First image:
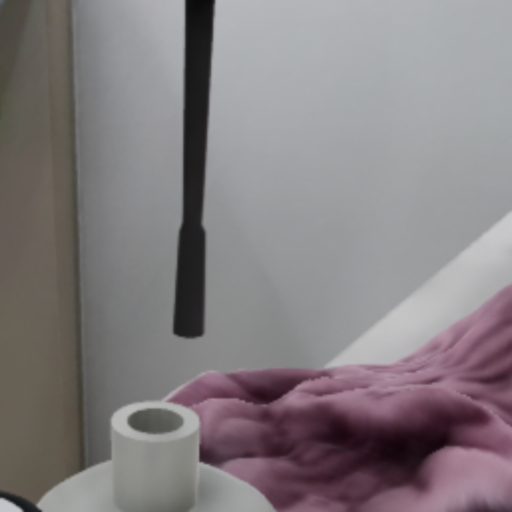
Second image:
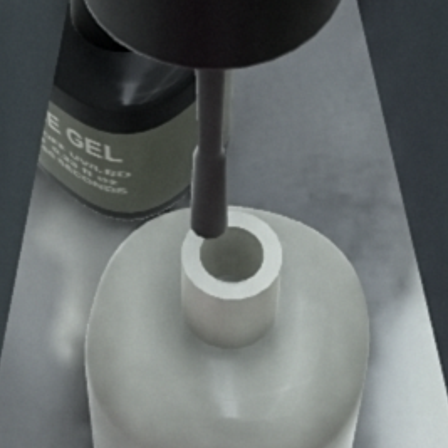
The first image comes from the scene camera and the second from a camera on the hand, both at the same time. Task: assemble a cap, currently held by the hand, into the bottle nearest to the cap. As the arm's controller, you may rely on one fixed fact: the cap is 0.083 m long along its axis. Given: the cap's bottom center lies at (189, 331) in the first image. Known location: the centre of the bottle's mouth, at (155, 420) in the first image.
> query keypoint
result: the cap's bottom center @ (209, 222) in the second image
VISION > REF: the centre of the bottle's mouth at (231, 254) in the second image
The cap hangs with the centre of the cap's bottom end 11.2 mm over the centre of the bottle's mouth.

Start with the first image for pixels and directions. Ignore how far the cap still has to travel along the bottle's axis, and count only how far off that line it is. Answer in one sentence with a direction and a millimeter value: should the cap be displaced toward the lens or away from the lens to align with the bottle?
It should be displaced 1.4 mm toward the lens.
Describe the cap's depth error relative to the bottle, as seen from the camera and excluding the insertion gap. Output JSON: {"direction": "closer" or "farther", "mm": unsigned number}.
{"direction": "farther", "mm": 1.4}
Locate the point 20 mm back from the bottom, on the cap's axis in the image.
(194, 158)
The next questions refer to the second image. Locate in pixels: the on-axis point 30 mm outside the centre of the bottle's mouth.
(239, 84)
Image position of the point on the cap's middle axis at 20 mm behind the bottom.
(210, 103)
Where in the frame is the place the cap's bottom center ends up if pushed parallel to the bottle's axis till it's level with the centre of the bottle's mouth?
(207, 279)
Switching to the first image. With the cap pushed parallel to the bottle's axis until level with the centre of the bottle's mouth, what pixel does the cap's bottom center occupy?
(186, 416)
